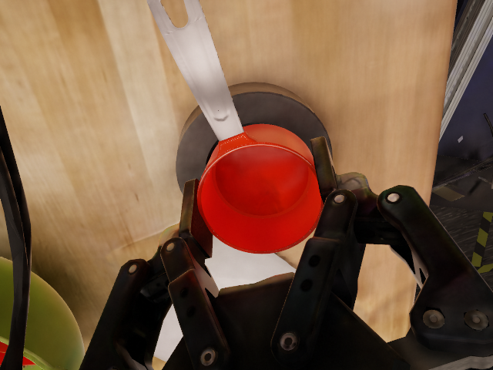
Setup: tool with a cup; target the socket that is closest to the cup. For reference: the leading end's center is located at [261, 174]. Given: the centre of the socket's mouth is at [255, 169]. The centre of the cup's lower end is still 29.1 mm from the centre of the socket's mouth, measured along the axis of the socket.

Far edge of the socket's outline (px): [266, 209]
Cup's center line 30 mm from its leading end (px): [260, 201]
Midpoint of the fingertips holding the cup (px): [257, 167]
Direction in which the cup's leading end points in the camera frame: [0.05, -0.45, 0.89]
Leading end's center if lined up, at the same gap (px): [261, 193]
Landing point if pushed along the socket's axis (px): [255, 152]
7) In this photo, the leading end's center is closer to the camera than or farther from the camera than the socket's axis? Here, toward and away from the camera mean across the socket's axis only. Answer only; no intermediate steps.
Closer
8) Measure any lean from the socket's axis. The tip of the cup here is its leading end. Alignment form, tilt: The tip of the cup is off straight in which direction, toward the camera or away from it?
The tip is off straight by 5° away from the camera.
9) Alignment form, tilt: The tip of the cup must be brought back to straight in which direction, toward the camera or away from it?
The tip must be brought back 5° toward the camera.
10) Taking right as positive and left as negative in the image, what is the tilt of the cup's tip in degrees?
8°
